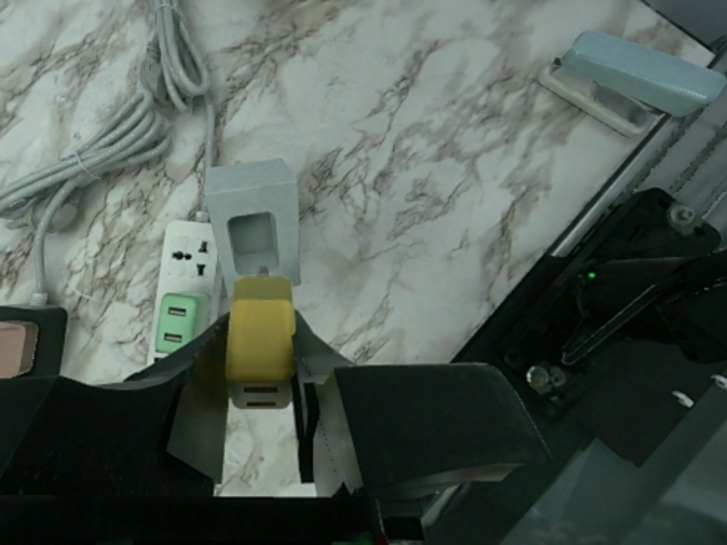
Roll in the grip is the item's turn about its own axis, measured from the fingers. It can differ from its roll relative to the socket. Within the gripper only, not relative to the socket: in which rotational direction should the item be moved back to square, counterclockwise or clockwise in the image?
Counterclockwise
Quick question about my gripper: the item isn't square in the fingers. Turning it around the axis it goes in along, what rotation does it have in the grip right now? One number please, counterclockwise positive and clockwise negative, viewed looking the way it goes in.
-6°
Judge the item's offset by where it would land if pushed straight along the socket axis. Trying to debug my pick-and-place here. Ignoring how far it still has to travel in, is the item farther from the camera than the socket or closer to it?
Closer
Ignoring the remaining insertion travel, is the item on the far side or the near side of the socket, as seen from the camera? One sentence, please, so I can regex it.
It is on the near side.
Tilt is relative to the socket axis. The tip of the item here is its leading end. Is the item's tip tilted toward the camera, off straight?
Yes.
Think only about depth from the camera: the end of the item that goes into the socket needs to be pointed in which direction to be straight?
Away from the camera
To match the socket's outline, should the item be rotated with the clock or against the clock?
against
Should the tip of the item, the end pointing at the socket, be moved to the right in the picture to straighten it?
No
